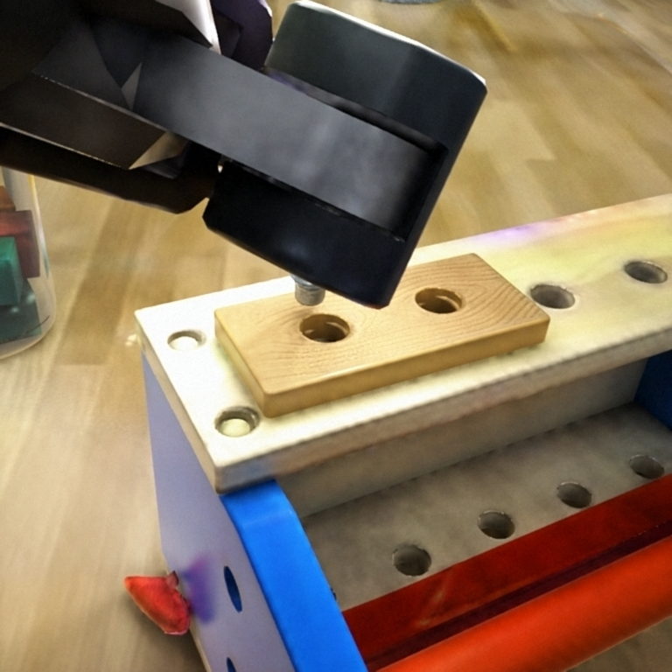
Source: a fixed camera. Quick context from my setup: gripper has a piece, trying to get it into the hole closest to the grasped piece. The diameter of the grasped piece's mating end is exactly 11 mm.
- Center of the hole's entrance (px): (325, 327)
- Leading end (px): (309, 297)
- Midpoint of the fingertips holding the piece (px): (315, 159)
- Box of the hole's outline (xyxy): [299, 312, 349, 342]
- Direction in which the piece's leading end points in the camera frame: [-0.06, 0.74, 0.67]
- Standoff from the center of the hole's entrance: 4.7 mm
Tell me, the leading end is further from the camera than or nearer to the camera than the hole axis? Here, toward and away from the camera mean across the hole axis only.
Further
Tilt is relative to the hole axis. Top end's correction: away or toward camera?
away
